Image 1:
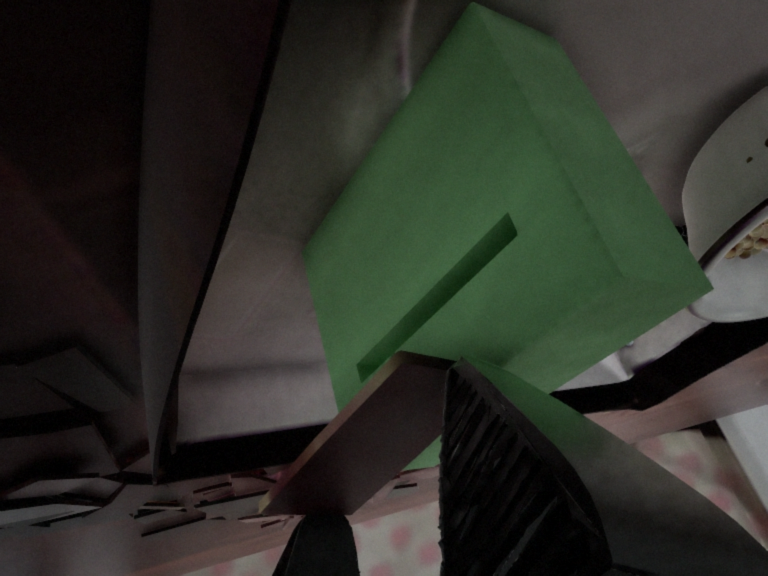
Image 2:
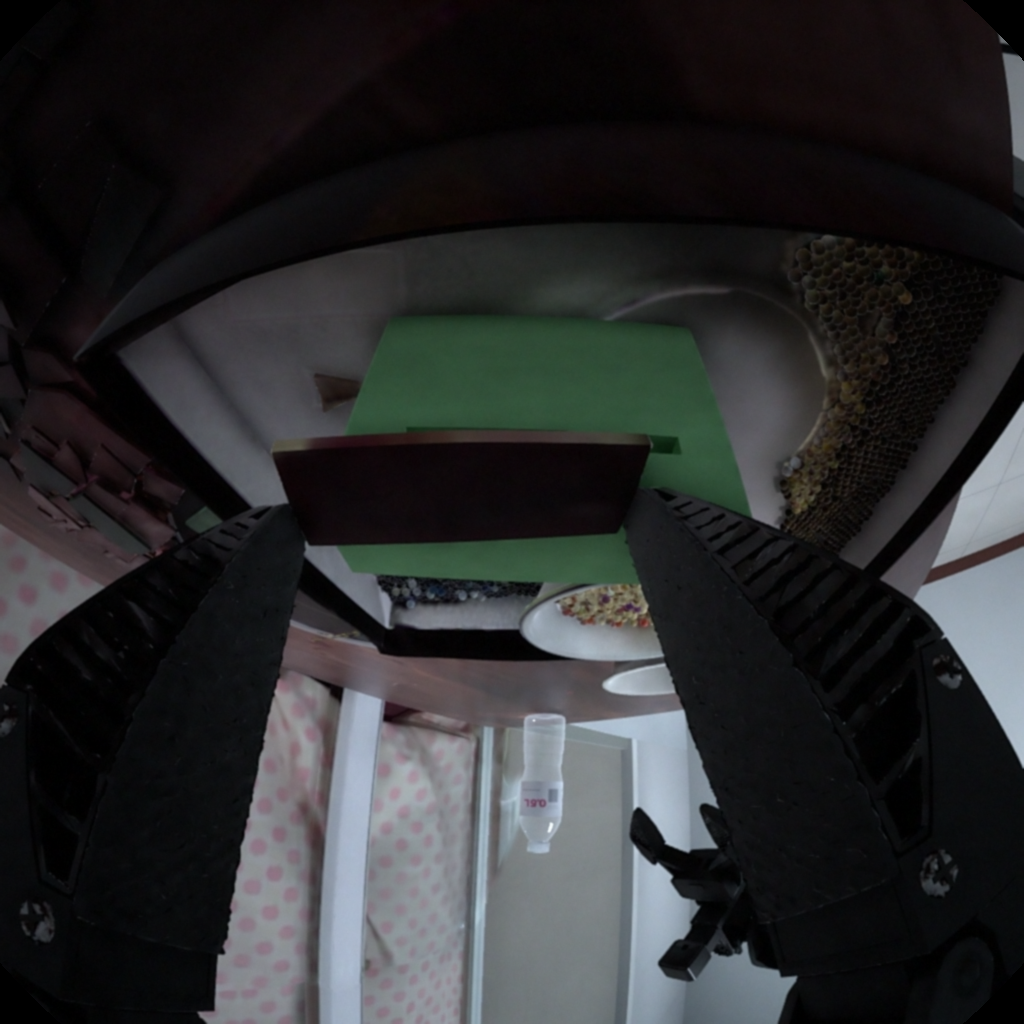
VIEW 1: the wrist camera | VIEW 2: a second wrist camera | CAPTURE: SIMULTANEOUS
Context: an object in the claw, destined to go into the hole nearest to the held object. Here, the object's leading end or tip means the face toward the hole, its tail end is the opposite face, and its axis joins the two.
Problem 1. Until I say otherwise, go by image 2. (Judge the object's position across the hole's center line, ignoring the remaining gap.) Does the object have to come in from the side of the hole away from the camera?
No
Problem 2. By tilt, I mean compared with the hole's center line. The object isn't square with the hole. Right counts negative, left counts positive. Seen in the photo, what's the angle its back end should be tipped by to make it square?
4°
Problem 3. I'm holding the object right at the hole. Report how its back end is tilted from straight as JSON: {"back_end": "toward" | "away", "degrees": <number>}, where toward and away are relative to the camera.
{"back_end": "away", "degrees": 7}
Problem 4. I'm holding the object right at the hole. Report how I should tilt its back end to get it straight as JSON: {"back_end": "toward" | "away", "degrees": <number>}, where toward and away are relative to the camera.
{"back_end": "toward", "degrees": 7}
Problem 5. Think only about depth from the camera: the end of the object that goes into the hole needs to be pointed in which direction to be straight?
Away from the camera
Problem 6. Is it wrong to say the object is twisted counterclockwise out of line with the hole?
No
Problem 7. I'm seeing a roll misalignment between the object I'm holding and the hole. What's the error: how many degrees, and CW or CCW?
7° CCW
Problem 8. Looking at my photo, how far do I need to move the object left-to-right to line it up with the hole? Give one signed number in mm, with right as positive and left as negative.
+16.6 mm
